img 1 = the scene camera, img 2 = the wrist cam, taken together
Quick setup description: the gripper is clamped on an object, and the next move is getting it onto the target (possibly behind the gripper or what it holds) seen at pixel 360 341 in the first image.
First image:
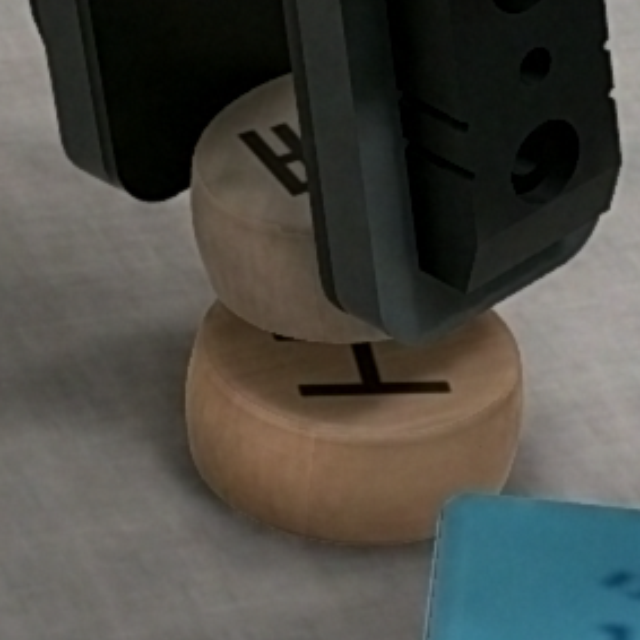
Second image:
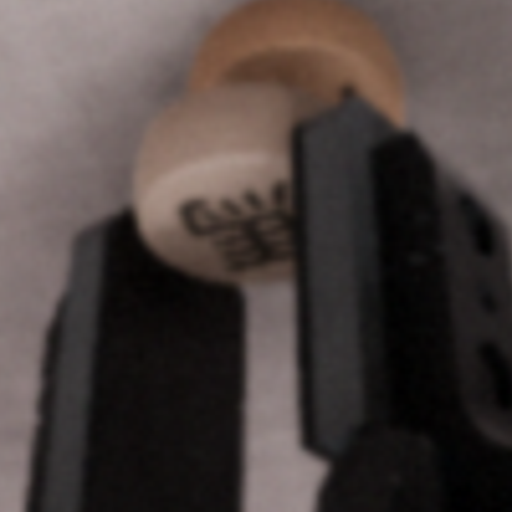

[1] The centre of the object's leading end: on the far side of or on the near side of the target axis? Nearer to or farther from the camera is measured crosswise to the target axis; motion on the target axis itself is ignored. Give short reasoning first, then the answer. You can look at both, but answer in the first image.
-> The first image: leading end at (368, 257), target at (360, 341)
The second image: leading end at (252, 150), target at (297, 129)
Let g be the gap along the axis, d the offset away from the first image's camera, and s the offset to the right in the first image
s ≈ 0.0 mm
In the first image it looks 6.3 mm out along the axis: 0.83 g + 0.55 d = 6.3
In the second image it looks -5.1 mm across the axis (right is positive): -0.99 d + 0.16 s = -5.1
Solving: g = 4.2 mm, d = 5.2 mm
Answer: Far side
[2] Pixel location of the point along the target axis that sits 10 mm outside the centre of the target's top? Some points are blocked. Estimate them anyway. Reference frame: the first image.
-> (371, 229)
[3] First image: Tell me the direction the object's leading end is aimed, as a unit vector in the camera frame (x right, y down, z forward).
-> [0.12, 0.85, 0.52]
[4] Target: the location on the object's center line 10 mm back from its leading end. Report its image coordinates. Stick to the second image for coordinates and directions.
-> (252, 223)
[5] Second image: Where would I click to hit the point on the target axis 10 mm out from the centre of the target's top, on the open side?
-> (300, 188)
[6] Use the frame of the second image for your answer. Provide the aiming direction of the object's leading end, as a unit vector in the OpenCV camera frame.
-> [-0.05, -0.79, 0.61]
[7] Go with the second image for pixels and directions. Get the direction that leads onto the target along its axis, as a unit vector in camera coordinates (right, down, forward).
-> [-0.07, -0.66, 0.75]
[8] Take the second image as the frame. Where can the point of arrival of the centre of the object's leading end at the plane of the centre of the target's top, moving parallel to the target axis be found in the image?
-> (252, 126)
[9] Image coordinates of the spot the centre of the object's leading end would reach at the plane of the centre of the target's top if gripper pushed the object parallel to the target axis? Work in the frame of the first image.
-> (364, 304)
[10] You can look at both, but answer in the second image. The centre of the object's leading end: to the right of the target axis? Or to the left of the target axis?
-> Left
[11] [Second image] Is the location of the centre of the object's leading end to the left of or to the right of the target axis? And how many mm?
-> Left, 5.1 mm
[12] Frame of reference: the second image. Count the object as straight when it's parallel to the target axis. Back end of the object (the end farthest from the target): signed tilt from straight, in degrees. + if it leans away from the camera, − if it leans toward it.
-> 11°
